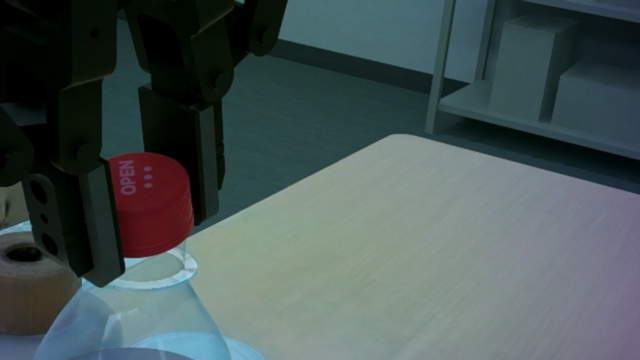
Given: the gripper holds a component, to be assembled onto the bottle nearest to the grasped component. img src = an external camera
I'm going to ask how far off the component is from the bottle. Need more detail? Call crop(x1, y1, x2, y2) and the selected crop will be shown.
crop(40, 170, 230, 360)
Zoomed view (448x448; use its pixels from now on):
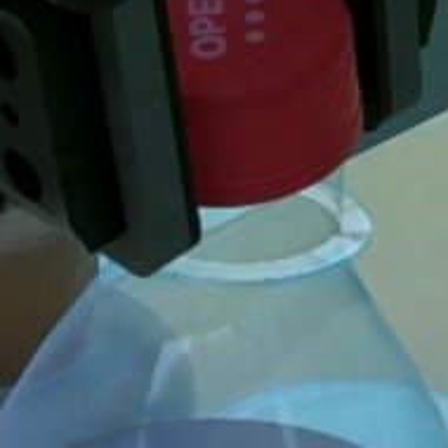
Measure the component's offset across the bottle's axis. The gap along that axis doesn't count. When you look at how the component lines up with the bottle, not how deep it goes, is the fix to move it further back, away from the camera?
No
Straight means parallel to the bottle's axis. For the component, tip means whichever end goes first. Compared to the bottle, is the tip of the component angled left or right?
Right.
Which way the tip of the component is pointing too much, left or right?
It points too much to the right.
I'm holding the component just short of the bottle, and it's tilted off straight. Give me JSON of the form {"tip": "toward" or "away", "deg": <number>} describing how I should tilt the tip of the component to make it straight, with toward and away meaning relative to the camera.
{"tip": "toward", "deg": 13}
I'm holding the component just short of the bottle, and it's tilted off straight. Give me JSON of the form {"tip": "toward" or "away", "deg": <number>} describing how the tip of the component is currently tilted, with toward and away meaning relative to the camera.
{"tip": "away", "deg": 13}
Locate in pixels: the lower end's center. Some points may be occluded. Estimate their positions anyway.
[236, 128]
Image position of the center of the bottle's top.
[234, 214]
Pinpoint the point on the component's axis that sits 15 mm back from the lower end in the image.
[223, 22]
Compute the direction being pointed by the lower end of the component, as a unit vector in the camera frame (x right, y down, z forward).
[-0.01, 0.82, 0.57]
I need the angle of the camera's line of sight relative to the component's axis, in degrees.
53°
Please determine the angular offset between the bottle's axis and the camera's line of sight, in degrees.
64°
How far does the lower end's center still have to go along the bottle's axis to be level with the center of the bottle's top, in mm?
10.1 mm
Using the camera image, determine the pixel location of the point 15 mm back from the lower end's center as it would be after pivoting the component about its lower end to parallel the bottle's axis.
[242, 7]
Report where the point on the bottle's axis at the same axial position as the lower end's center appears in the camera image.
[237, 134]
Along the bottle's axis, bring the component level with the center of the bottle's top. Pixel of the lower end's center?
[232, 208]
